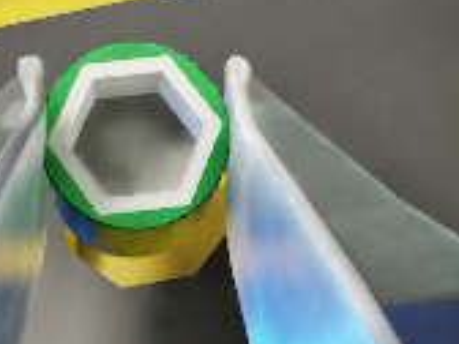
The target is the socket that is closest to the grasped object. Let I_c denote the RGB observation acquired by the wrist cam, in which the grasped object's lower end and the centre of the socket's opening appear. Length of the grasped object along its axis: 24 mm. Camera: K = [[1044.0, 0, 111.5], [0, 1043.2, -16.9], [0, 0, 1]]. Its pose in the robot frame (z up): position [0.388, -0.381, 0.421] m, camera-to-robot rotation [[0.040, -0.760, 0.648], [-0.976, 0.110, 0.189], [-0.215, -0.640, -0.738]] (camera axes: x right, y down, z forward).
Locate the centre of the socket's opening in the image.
(147, 201)
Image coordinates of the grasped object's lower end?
(131, 175)
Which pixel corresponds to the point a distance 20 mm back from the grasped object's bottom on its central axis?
(134, 141)
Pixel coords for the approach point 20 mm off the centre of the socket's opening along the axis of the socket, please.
(118, 125)
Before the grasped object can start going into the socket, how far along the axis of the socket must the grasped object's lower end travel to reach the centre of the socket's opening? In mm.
8.2 mm
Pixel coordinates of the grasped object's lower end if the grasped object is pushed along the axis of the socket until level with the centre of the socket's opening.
(143, 204)
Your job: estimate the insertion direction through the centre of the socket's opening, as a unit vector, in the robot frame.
[0.00, 0.00, -1.00]
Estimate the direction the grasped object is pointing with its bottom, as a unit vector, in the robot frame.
[0.32, 0.21, -0.92]
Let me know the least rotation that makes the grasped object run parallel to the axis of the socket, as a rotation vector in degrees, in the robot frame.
[-13, 19, 0]
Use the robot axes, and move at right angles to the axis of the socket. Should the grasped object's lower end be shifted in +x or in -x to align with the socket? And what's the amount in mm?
+x, 0.4 mm
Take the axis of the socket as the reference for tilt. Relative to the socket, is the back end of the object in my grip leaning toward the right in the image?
Yes
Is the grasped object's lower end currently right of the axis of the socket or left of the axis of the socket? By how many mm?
Left, 0.8 mm
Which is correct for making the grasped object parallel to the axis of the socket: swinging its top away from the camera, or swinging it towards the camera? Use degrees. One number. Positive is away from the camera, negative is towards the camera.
+22.0
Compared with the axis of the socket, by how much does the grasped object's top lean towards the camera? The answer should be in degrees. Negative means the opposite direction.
+22.0
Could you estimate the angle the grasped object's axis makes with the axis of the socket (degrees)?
22.6°
